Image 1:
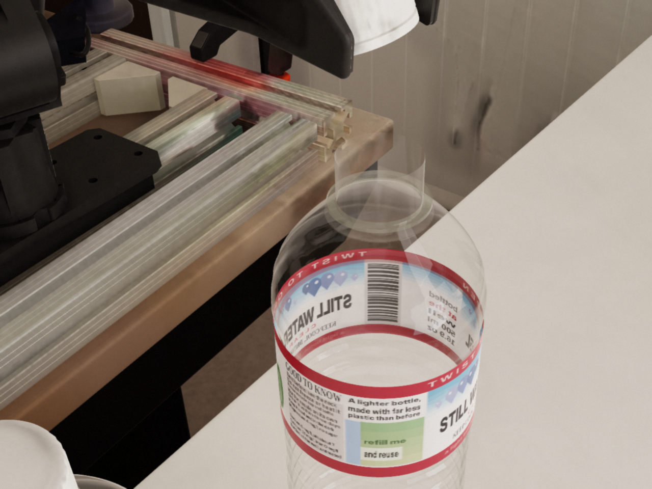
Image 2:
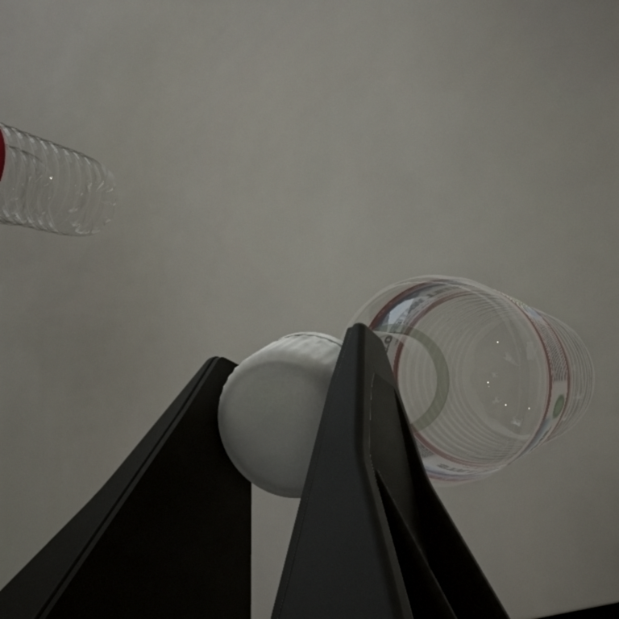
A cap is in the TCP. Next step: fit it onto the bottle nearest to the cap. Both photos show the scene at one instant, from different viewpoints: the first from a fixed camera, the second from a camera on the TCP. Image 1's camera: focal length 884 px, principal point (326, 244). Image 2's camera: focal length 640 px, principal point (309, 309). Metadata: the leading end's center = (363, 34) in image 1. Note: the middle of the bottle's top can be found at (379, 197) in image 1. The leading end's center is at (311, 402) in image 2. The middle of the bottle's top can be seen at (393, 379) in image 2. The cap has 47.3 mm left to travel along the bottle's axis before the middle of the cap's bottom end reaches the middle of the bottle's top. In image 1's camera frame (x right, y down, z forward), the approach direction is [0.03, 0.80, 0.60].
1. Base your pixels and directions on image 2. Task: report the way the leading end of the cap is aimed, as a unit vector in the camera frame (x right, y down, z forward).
[0.32, -0.16, 0.93]

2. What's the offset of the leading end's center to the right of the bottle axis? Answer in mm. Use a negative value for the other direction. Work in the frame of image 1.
-4.0

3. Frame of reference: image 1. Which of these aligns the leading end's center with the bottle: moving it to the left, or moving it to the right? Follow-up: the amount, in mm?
right, 4.0 mm

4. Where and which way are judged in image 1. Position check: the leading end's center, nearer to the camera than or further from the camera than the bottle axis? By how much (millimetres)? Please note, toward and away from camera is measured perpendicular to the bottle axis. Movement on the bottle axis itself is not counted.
further, 2.1 mm

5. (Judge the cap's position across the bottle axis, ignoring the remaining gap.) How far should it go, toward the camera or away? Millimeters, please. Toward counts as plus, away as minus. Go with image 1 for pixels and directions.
+2.1 mm

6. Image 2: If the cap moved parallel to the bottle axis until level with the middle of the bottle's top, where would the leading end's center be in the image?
(401, 394)

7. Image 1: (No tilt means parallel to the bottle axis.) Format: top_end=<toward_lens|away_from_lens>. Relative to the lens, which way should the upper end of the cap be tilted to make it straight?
top_end=toward_lens

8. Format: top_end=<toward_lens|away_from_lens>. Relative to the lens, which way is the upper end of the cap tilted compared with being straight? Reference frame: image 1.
top_end=away_from_lens

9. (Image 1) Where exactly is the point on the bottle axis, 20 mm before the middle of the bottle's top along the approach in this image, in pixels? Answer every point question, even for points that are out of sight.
(379, 134)

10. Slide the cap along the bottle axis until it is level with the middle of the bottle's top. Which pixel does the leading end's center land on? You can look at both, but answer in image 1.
(364, 193)

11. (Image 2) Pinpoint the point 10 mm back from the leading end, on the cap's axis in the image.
(294, 418)

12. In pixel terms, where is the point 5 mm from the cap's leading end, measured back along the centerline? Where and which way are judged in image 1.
(358, 15)

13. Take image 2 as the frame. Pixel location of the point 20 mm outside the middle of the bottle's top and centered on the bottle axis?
(360, 380)

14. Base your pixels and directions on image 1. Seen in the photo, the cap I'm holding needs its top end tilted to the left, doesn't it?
No

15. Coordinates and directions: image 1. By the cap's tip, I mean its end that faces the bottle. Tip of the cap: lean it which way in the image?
Left

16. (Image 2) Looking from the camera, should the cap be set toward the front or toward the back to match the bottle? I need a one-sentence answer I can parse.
It should be set toward the back.

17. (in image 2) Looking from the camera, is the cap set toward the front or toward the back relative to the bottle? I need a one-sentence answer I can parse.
It is set toward the front.
